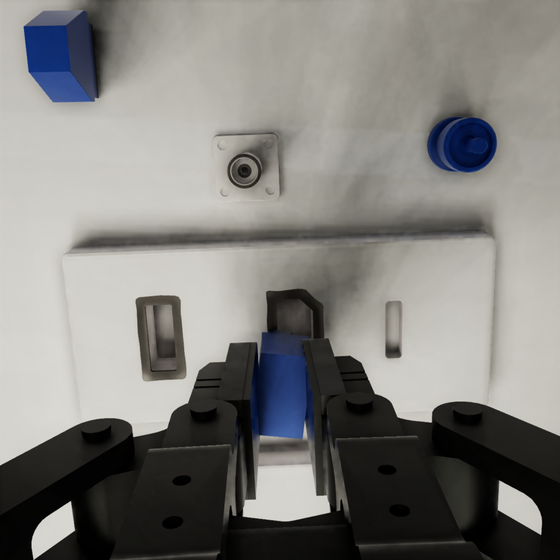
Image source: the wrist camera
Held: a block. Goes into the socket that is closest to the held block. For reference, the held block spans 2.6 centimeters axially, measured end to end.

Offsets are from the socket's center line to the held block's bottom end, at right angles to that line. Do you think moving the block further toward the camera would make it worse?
No
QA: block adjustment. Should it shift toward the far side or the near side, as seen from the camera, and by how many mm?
Near side, 7.1 mm
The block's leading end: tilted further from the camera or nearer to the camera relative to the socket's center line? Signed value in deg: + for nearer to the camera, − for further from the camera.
-1
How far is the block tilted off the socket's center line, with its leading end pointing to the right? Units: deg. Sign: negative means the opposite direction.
0
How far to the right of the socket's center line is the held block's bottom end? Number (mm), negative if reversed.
-4.7
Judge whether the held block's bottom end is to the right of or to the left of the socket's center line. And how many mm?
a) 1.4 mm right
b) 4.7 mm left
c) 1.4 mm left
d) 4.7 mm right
b
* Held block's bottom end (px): [280, 358]
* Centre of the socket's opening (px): [295, 331]
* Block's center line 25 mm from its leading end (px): [282, 394]
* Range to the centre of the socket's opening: 16.9 cm
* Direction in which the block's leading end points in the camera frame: [-0.01, -0.22, 0.98]
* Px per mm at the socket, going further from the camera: 3.4
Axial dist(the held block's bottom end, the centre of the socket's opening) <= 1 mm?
Yes
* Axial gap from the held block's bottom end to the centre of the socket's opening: 0.7 mm
